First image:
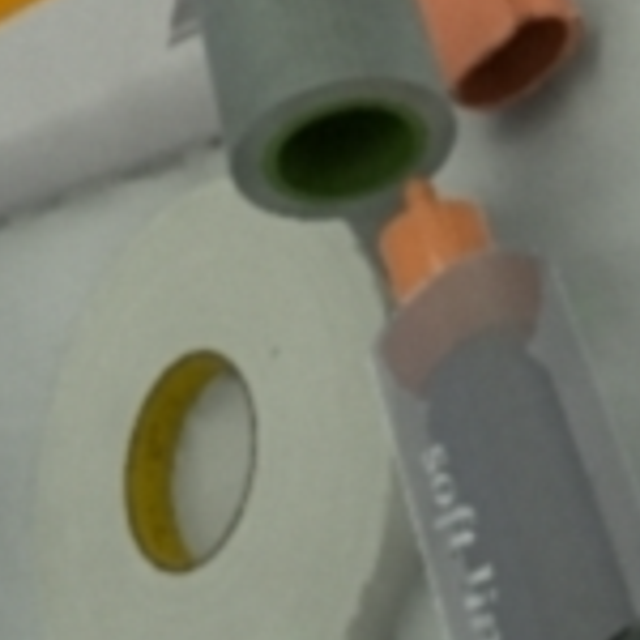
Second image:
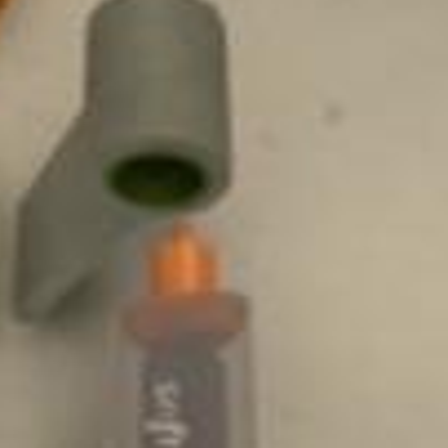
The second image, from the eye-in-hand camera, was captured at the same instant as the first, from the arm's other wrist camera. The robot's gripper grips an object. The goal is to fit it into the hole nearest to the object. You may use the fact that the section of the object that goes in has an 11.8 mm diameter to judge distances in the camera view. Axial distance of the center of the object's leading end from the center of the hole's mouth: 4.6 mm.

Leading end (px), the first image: (415, 180)
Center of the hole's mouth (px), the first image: (346, 153)
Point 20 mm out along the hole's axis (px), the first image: (385, 302)
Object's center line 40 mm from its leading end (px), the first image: (523, 512)
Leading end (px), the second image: (181, 220)
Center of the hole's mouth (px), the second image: (158, 180)
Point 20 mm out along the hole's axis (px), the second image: (158, 284)
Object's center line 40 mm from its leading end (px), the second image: (185, 439)
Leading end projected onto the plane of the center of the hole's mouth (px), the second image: (181, 198)
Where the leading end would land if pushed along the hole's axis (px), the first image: (406, 148)

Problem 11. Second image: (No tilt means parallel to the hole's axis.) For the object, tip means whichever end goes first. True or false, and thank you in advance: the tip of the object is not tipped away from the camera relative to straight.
True

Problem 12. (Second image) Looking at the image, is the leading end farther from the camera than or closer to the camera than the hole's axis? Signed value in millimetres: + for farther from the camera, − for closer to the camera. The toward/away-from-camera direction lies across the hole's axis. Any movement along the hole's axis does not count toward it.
6

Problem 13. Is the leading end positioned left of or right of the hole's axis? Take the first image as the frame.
Right

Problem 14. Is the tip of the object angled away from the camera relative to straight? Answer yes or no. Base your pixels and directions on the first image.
no
